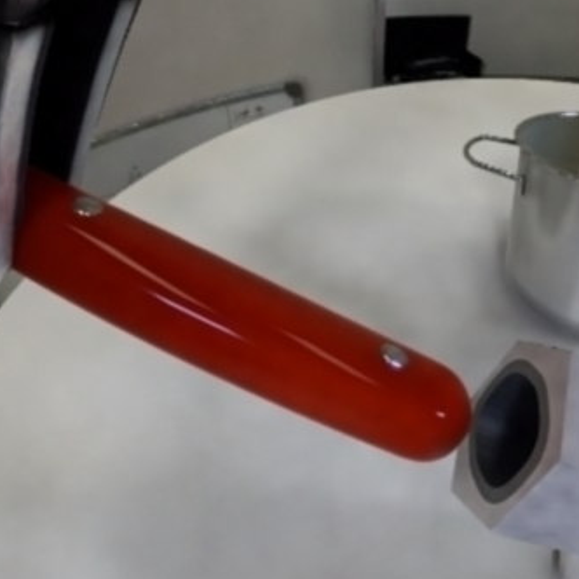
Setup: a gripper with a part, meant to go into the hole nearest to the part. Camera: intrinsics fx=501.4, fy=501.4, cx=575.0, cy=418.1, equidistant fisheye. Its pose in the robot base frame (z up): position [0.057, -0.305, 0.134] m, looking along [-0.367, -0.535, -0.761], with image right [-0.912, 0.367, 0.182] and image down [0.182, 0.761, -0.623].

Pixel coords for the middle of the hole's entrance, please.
(504, 427)
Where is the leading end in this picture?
(465, 426)
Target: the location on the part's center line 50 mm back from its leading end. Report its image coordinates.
(172, 298)
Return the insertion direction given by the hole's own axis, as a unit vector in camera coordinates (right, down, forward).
[0.72, 0.34, 0.61]
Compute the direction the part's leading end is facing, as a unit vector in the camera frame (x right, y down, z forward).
[0.72, 0.35, 0.60]
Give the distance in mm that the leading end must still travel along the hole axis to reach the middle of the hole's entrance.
5 mm
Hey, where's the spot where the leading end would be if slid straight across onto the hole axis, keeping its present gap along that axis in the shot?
(478, 416)
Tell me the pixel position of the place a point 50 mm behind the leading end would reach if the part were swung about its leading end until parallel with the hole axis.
(170, 302)
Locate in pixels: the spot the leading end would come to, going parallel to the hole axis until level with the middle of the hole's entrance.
(490, 437)
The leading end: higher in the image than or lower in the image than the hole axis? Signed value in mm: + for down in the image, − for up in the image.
2
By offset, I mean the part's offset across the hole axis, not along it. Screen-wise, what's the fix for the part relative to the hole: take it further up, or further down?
Take it further up on the screen.
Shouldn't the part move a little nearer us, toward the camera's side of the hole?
Yes
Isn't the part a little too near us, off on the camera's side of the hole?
No
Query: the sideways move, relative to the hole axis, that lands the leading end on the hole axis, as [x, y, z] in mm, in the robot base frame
[-1.9, 0.9, 3.2]
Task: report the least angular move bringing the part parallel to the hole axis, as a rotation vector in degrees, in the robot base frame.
[-1, 0, 1]
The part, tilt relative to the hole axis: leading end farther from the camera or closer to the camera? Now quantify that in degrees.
closer, 1°
